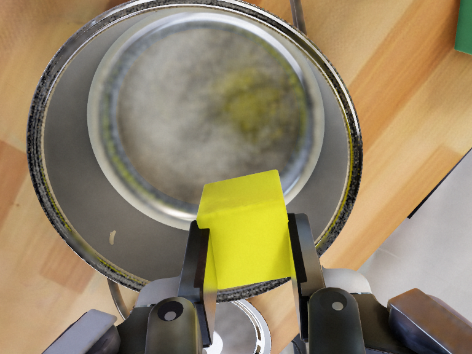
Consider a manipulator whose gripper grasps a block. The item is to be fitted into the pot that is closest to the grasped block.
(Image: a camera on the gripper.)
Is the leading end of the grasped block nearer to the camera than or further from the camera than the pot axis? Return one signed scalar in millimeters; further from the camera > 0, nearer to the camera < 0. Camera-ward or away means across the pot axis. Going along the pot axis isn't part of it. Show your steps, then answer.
Leading end at (248,209), pot at (195,171)
Gap along the axis ≈ 3.4 mm
Pushed straight in, it lands at (248,205)
Its miss has a component of 28.0 px further from the camera
Scale that way ≈ 2.26 px/mm
Offset = 28.0 / 2.26 = 12.4 mm
Answer: +12.4
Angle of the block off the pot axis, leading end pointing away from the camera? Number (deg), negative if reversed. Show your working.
Leading end at (248,209)
20 mm back along its center line: (248,234)
If it were straight, that would be at (249,236)
The difference has a component of 2.5 px nearer to the camera
At about 2.42 px/mm, that's 2.5 / 2.42 = 1.0 mm
Its back end leans asin(1.0 / 20) = 3° that way, so its leading end points further from the camera
Answer: +3
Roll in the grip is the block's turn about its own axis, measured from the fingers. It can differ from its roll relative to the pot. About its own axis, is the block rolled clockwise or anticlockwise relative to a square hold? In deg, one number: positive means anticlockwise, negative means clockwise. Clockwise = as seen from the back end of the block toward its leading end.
+8
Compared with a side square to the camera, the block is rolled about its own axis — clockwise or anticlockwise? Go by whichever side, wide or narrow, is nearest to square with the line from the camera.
Anticlockwise
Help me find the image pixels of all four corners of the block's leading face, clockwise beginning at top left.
(203,183), (277,167), (291,233), (221,247)
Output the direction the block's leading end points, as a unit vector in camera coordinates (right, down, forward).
[0.02, -0.37, 0.93]
